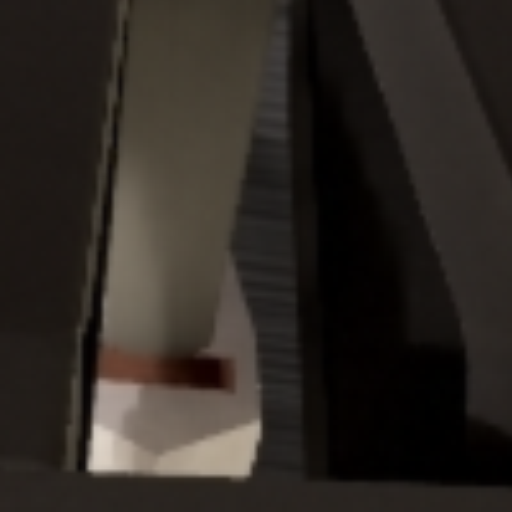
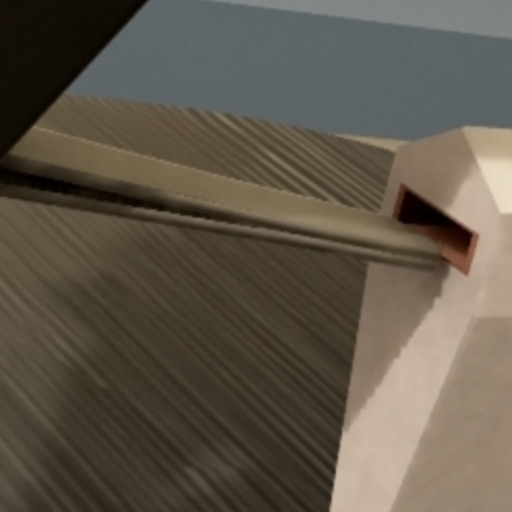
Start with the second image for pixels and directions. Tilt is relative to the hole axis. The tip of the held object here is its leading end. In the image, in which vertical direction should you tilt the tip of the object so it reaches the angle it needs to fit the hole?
Up
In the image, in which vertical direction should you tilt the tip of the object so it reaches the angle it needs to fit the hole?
Up
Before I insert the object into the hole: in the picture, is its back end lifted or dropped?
Lifted
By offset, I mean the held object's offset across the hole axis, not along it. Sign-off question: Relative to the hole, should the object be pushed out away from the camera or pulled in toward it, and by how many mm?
In toward the camera, 0.6 mm
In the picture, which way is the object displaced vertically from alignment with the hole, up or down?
Down
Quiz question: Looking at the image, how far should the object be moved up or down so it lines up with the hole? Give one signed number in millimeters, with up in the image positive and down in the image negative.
+1.6 mm
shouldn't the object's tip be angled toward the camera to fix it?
yes
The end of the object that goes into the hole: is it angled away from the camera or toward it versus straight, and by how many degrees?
Away from the camera, 8.0°
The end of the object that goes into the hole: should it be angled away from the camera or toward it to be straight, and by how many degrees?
Toward the camera, 8.0°
